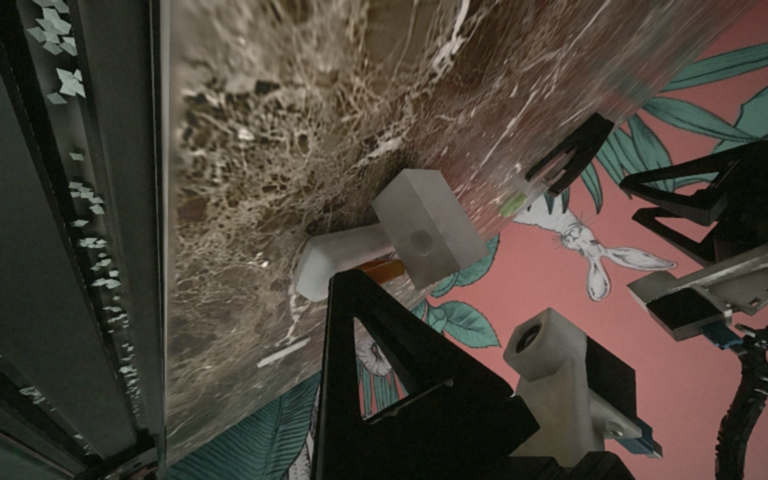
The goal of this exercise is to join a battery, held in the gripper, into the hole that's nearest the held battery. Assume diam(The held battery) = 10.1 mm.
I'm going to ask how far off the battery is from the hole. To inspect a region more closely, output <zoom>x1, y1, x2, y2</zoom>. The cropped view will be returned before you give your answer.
<zoom>340, 200, 460, 320</zoom>
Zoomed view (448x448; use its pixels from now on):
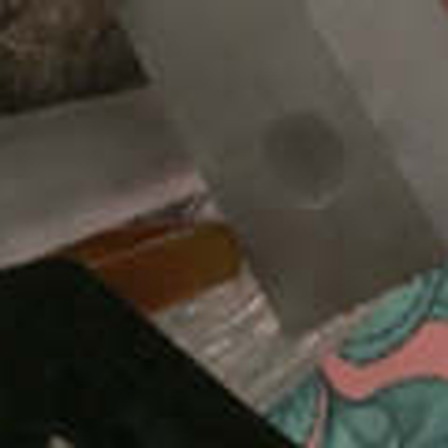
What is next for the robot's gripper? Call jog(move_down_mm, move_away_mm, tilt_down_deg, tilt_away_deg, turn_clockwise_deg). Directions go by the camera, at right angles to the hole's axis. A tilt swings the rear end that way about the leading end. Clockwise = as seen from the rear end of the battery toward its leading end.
jog(-8.4, -17.5, -1, -14, 0)
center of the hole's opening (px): (301, 159)
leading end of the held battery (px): (229, 246)
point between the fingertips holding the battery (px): (21, 308)
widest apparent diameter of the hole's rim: 103 px
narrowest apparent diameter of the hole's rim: 83 px
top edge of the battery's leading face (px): (218, 216)
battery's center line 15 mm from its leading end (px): (150, 279)
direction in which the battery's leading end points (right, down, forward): [0.81, -0.26, 0.52]
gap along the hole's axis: 0.002 m
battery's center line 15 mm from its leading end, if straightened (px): (163, 273)
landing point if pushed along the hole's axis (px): (236, 243)
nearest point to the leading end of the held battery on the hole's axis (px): (294, 161)
